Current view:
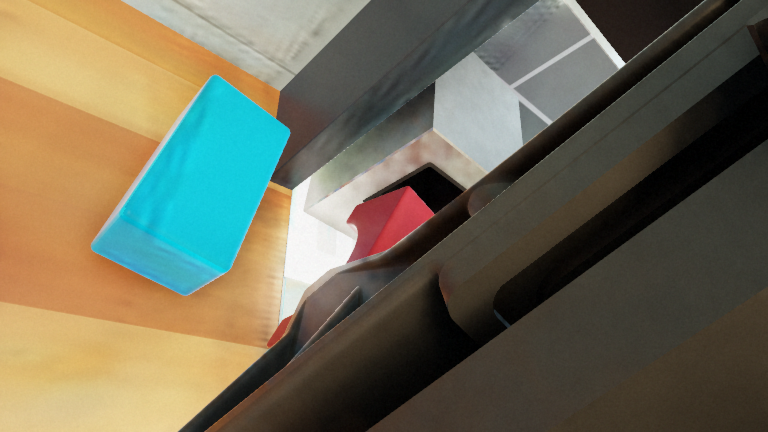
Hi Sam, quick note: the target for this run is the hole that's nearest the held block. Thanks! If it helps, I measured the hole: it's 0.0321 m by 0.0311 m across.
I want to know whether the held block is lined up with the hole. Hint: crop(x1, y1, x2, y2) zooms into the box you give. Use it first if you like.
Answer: crop(300, 100, 540, 340)
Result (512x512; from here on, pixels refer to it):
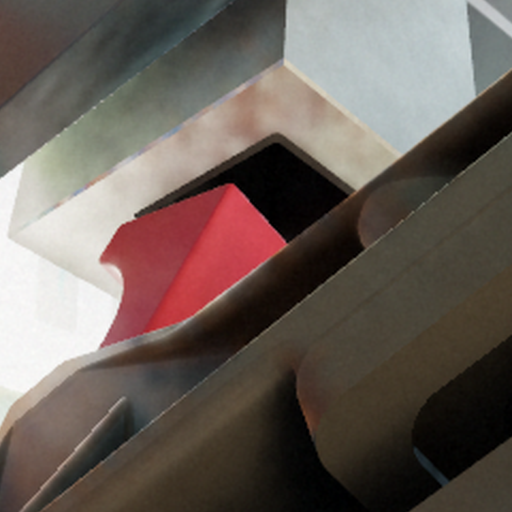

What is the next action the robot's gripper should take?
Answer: Tilt the held block's tail end 19° to the right and 4° away from the viewer, pivoting on its leading end. Move the held block 6.7 mm to the right and 2.0 mm away from the viewer. Then slide it straight in.

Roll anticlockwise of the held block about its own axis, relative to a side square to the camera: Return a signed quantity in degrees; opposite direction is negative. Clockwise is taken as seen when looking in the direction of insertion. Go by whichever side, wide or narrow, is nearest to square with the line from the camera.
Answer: -30

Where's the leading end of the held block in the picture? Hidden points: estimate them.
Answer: (230, 263)

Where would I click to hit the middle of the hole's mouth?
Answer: (272, 225)

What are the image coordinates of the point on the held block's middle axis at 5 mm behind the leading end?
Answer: (218, 285)

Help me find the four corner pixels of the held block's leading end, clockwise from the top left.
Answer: (119, 222), (233, 179), (348, 307), (227, 333)

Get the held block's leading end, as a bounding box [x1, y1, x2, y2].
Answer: [119, 179, 348, 333]

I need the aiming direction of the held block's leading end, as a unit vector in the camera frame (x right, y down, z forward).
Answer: [0.41, -0.71, 0.57]

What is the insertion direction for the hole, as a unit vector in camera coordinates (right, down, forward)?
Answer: [0.10, -0.82, 0.57]

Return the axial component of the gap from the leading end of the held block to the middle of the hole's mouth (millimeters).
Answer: 10.0

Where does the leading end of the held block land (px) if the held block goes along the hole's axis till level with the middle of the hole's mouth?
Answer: (234, 216)

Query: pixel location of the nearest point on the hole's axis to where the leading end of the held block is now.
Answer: (269, 273)
